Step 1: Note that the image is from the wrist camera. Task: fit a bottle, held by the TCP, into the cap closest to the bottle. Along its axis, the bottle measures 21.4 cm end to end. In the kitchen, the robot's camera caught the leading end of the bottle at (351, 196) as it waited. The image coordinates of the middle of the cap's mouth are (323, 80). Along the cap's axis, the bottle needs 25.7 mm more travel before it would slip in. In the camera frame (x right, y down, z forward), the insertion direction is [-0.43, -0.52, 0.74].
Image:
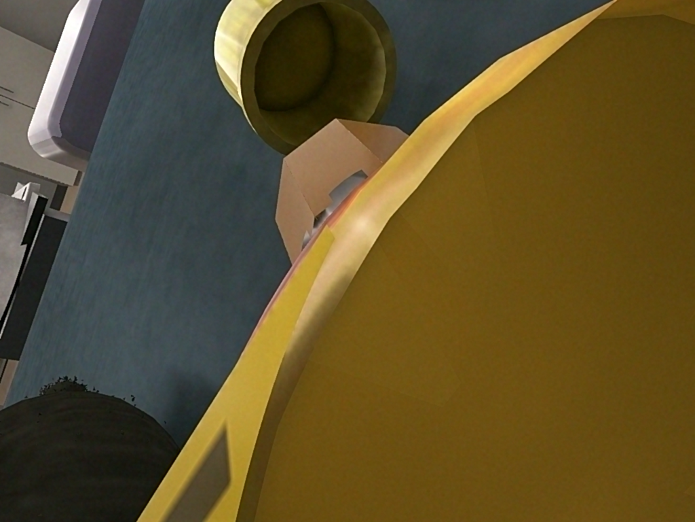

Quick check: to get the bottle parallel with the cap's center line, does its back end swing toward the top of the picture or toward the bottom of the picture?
down

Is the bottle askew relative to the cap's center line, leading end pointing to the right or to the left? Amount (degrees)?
10° right

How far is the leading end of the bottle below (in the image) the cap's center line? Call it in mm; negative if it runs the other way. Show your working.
Leading end at (351, 196), cap at (323, 80)
Gap along the axis ≈ 25.7 mm
Pushed straight in, it lands at (297, 142)
Its miss has a component of 56.8 px toward the bottom of the picture
Scale that way ≈ 4.93 px/mm
Offset = 56.8 / 4.93 = 11.5 mm
So: 11.5

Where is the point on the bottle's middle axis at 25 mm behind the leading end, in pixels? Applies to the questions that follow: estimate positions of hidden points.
(404, 265)

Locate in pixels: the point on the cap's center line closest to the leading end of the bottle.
(386, 123)

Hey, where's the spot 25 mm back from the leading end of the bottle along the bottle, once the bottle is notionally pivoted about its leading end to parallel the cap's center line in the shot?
(433, 277)
